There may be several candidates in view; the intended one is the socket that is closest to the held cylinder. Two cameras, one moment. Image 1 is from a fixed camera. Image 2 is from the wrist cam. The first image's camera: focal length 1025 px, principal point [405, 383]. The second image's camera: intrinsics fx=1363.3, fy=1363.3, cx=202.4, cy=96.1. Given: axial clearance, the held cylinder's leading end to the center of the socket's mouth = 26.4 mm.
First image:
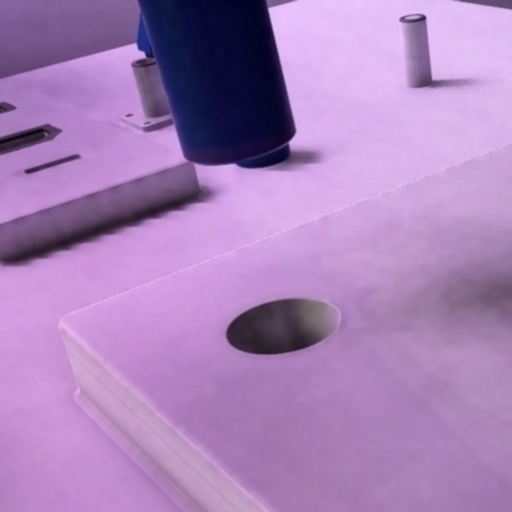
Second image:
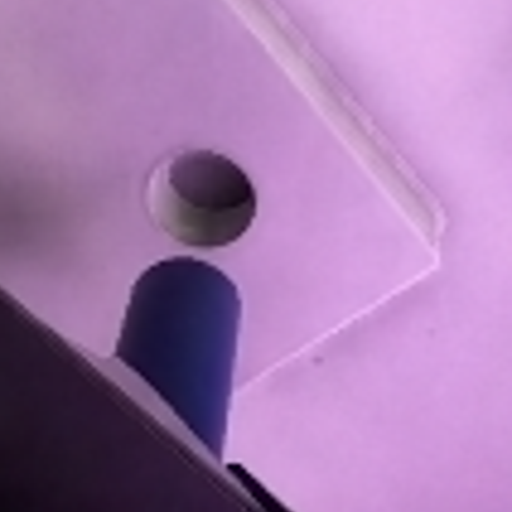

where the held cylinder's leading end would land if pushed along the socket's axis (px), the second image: [212, 220]
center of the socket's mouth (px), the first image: [283, 324]
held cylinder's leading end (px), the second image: [185, 305]
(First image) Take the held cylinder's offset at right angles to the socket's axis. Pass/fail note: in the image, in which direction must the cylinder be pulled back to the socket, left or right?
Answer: Right
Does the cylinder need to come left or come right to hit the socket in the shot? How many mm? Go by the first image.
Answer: Right, 0.9 mm
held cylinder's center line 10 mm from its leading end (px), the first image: [221, 72]
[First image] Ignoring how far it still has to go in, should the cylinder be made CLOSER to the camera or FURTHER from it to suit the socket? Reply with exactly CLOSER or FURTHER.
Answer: CLOSER
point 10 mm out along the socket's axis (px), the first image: [271, 263]
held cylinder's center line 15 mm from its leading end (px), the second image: [173, 364]
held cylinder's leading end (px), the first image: [240, 145]
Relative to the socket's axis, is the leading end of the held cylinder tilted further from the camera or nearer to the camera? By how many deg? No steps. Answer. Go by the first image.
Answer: nearer, 1 degree
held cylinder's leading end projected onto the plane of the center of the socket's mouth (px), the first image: [275, 314]
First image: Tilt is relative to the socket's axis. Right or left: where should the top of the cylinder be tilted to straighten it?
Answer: right
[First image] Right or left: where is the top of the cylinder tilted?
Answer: left
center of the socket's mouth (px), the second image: [201, 200]
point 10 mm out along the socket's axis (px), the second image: [191, 229]
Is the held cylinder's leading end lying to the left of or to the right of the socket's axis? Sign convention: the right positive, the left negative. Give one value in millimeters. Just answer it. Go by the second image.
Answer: 2.7
